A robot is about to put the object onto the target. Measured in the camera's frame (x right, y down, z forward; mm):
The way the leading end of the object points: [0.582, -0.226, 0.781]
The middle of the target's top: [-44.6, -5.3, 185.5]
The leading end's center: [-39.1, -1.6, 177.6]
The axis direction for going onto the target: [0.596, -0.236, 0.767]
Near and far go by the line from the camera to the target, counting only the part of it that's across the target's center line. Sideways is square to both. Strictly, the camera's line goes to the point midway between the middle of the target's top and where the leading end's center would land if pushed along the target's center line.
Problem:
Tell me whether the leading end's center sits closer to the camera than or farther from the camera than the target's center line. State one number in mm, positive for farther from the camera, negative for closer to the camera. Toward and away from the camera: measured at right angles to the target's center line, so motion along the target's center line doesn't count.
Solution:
-8.6

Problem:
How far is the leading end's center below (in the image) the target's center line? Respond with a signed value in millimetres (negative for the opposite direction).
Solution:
4.5

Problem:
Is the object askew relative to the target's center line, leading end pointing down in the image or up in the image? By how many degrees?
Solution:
0°

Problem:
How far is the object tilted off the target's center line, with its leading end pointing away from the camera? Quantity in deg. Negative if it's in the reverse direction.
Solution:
1
